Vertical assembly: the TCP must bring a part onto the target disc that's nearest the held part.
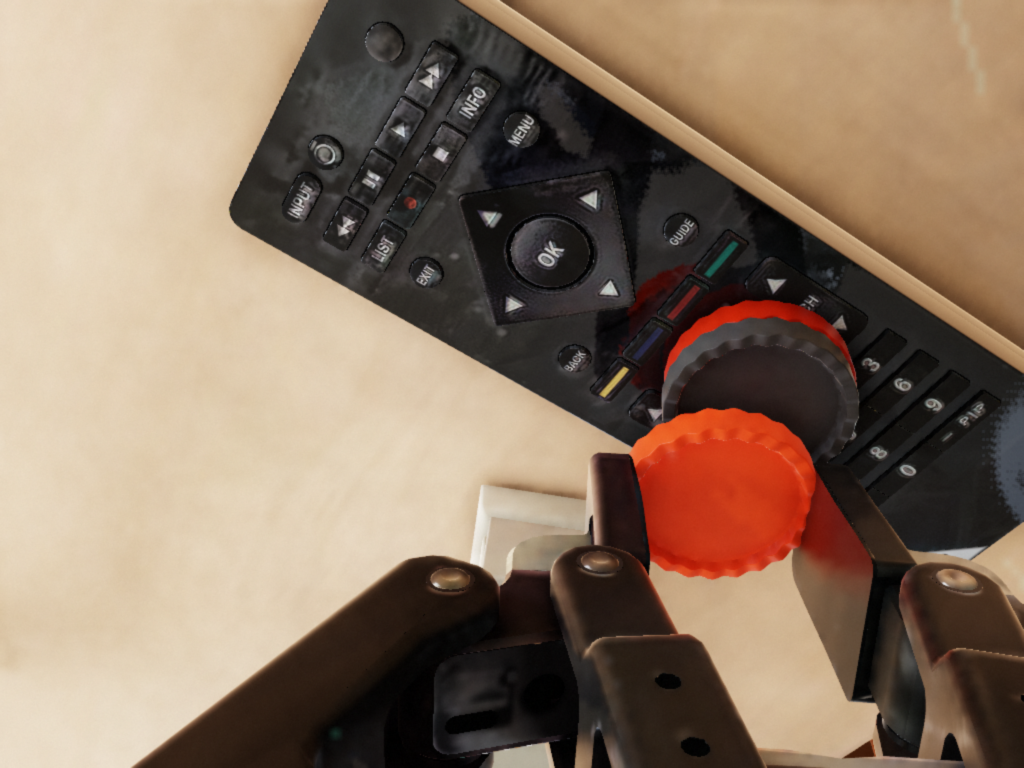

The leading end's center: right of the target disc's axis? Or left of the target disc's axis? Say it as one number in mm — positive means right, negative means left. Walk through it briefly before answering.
Leading end at (714, 484), target disc at (759, 417)
Gap along the axis ≈ 8.7 mm
Pushed straight on, it lands at (710, 451)
Its miss has a component of 53.7 px left
Scale that way ≈ 5.88 px/mm
Offset = 53.7 / 5.88 = 9.1 mm
Final answer: -9.1
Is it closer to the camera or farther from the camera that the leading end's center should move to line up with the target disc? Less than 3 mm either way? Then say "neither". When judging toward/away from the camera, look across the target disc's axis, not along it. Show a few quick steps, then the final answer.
Leading end at (714, 484), target disc at (759, 417)
Gap along the axis ≈ 8.7 mm
Pushed straight on, it lands at (710, 451)
Its miss has a component of 28.4 px farther from the camera
Scale that way ≈ 4.5 px/mm
Offset = 28.4 / 4.5 = 6.3 mm
Final answer: Closer
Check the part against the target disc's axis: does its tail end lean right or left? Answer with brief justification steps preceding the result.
Leading end at (714, 484)
10 mm back along its center line: (721, 525)
If it were straight, that would be at (718, 525)
The difference has a component of 2.8 px right
At about 6.31 px/mm, that's 2.8 / 6.31 = 0.4 mm
Its tail end leans asin(0.4 / 10) = 2° that way, so its leading end points left
Final answer: Right
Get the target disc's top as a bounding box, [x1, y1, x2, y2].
[662, 336, 860, 489]
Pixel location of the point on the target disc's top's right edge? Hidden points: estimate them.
(860, 403)
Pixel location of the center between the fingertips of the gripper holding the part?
(711, 508)
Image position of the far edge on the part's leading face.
(725, 552)
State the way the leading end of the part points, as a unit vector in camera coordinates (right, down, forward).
[0.05, -0.58, 0.82]
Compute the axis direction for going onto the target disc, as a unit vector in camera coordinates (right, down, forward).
[0.09, -0.58, 0.81]
